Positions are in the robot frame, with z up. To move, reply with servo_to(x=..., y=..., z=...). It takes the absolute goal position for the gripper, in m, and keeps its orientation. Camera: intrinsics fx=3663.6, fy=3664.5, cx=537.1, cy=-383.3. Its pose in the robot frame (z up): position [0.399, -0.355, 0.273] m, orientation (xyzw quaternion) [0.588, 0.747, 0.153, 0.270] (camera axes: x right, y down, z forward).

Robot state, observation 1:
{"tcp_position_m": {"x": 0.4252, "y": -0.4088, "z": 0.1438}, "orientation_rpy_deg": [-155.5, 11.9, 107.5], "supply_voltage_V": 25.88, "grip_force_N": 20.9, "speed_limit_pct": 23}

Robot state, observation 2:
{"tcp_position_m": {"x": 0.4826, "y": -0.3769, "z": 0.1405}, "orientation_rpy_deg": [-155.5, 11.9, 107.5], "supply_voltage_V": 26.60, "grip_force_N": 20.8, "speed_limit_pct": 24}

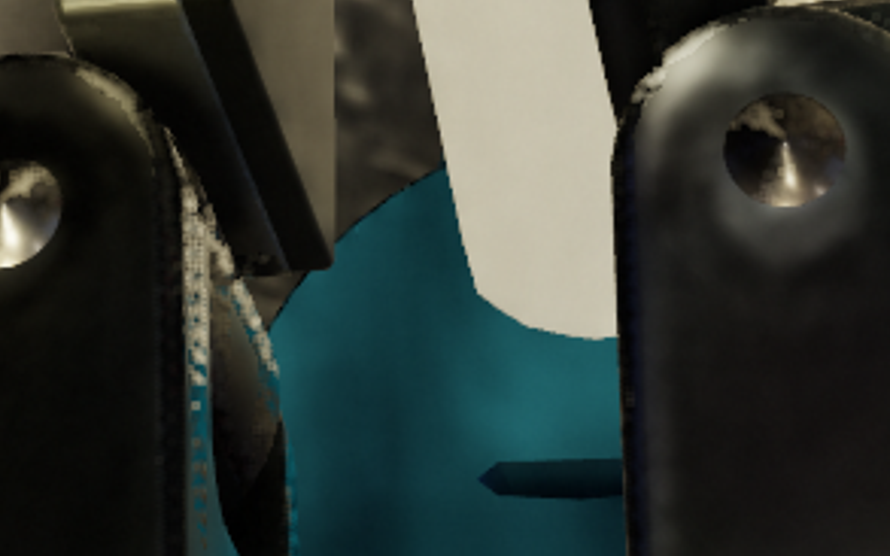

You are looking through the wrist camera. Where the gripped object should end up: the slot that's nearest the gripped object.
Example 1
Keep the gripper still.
servo_to(x=0.4826, y=-0.3769, z=0.1405)
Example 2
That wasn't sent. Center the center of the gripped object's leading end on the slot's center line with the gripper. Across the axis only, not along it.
servo_to(x=0.4840, y=-0.3809, z=0.1416)
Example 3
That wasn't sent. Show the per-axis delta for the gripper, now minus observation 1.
{"x": 0.0574, "y": 0.0319, "z": -0.0033}
